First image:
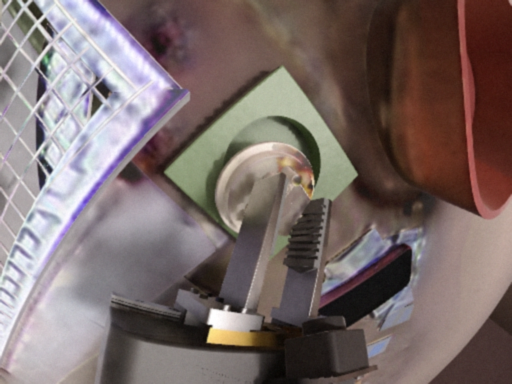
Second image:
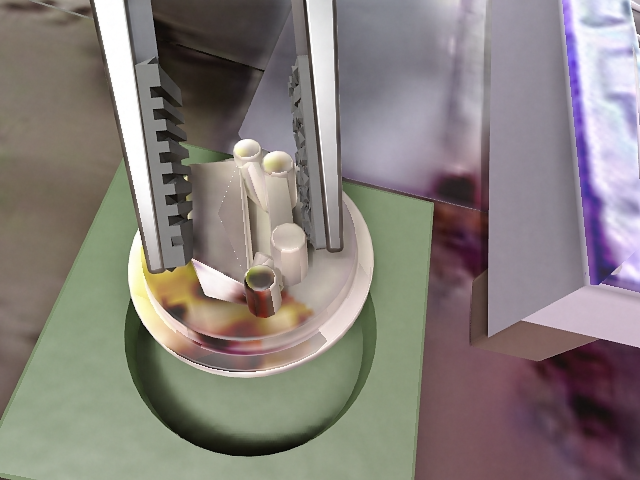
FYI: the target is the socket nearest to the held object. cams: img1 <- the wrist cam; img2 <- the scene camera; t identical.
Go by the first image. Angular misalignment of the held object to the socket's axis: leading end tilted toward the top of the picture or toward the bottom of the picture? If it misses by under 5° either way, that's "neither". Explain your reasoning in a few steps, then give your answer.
Leading end at x=266, y=191
20 mm back along its center line: x=277, y=205
If it were straight, that would be at x=276, y=201
The difference has a component of 4.3 px toward the bottom of the picture
At about 1.61 px/mm, that's 4.3 / 1.61 = 2.7 mm
Its rear end leans asin(2.7 / 20) = 8° that way, so its leading end points toward the top of the picture
Final answer: Up
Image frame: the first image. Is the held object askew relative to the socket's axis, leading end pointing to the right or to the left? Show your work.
Leading end at x=266, y=191
20 mm back along its center line: x=277, y=205
If it were straight, that would be at x=276, y=201
The difference has a component of 1.5 px to the right
At about 1.62 px/mm, that's 1.5 / 1.62 = 0.9 mm
Its rear end leans asin(0.9 / 20) = 3° that way, so its leading end points to the left
Final answer: Left
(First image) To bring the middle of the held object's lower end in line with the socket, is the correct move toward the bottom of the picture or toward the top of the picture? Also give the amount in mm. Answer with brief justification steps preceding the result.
Leading end at x=266, y=191, socket at x=275, y=168
Gap along the axis ≈ 7.0 mm
Pushed straight in, it lands at x=262, y=188
Its miss has a component of 18.9 px toward the bottom of the picture
Scale that way ≈ 1.43 px/mm
Offset = 18.9 / 1.43 = 13.2 mm
Final answer: Up, 13.2 mm
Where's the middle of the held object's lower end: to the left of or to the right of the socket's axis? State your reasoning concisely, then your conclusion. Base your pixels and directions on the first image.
Leading end at x=266, y=191, socket at x=275, y=168
Gap along the axis ≈ 7.0 mm
Pushed straight in, it lands at x=262, y=188
Its miss has a component of 12.1 px to the left
Scale that way ≈ 1.41 px/mm
Offset = 12.1 / 1.41 = 8.6 mm
Final answer: Left
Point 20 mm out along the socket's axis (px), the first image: x=286, y=175
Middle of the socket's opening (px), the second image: x=256, y=319
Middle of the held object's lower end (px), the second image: x=254, y=259
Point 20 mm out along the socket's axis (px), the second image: x=258, y=296
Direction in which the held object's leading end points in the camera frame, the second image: [-0.03, 0.51, 0.86]
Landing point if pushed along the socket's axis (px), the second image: x=253, y=268
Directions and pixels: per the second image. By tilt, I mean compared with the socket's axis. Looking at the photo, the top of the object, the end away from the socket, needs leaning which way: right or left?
right
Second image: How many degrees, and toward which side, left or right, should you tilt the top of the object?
7 degrees, right
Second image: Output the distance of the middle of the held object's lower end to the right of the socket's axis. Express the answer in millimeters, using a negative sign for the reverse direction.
-2.0
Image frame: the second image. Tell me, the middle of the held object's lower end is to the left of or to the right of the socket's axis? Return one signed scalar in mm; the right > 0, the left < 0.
-2.0
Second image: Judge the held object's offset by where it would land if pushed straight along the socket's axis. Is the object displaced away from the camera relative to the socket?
Yes
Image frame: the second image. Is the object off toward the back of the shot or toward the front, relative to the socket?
Toward the back
